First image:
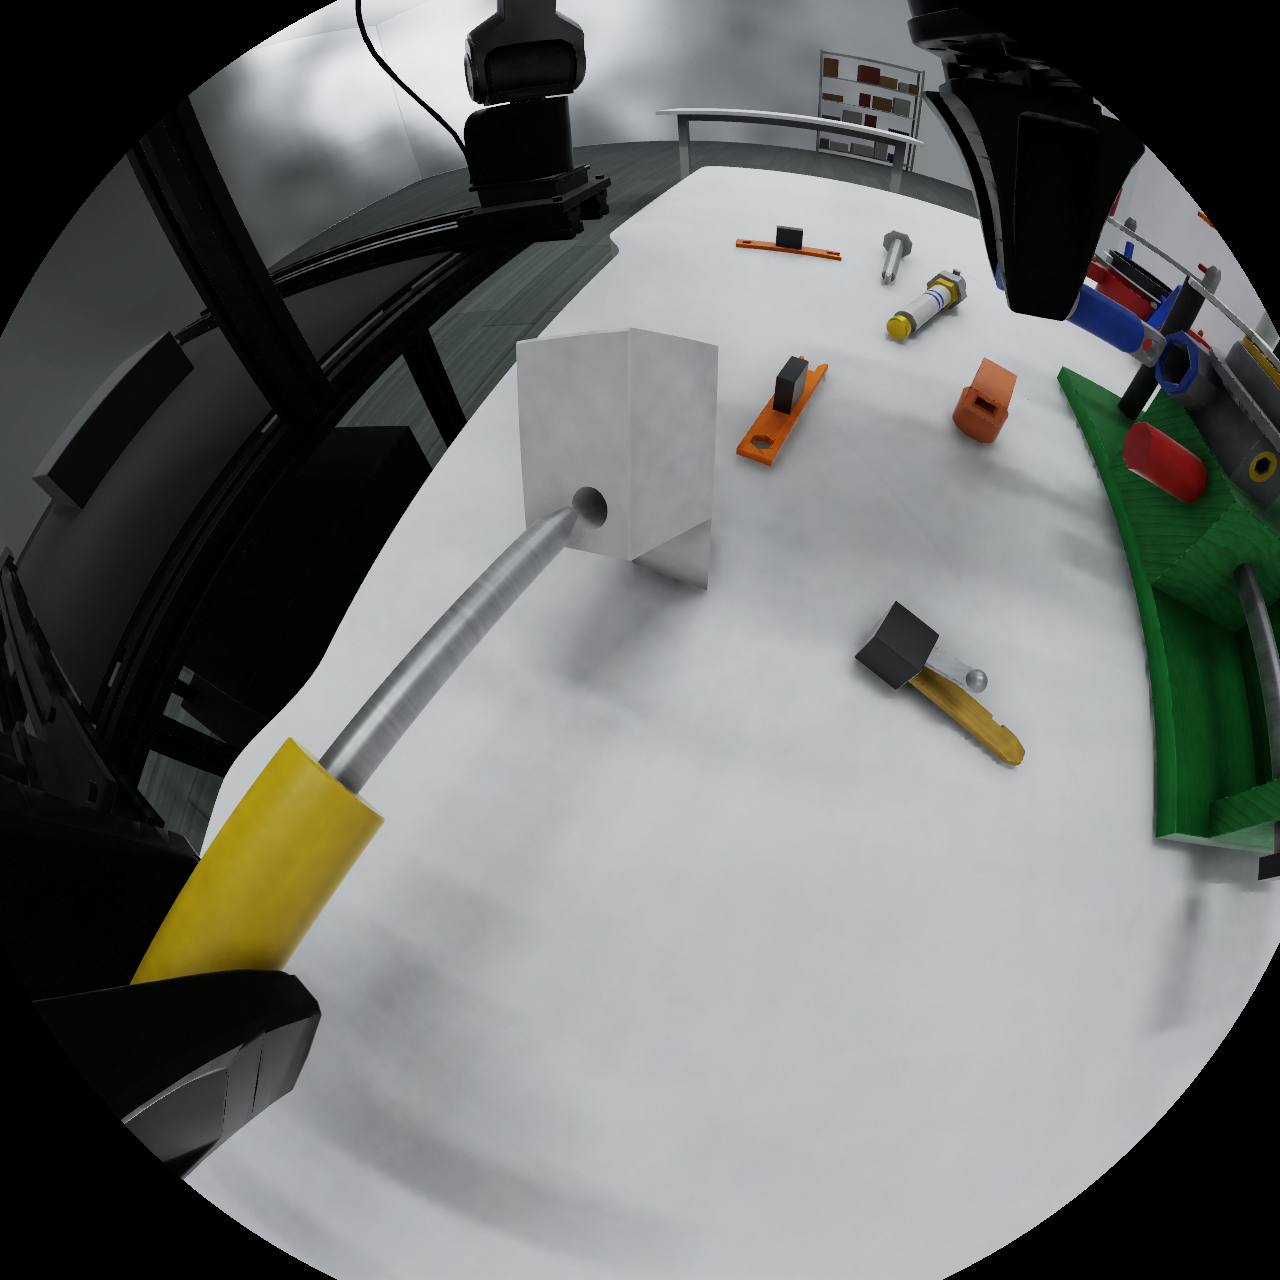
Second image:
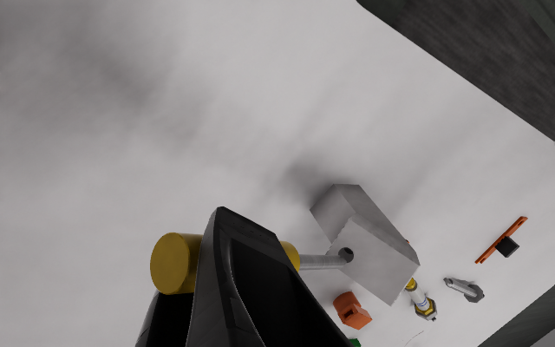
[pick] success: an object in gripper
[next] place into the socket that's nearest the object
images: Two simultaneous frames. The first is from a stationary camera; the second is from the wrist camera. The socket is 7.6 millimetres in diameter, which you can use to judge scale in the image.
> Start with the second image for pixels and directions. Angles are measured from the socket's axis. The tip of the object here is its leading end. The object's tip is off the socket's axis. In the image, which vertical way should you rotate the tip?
Up
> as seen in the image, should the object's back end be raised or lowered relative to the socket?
it should be lowered.
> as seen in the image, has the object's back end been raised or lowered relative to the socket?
it's been raised.
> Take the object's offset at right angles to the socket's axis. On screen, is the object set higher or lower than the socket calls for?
lower
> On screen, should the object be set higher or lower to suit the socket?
higher
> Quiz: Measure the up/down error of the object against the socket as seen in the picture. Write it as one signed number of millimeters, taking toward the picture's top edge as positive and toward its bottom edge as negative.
-1.9 mm
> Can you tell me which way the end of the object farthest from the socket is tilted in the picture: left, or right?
Left
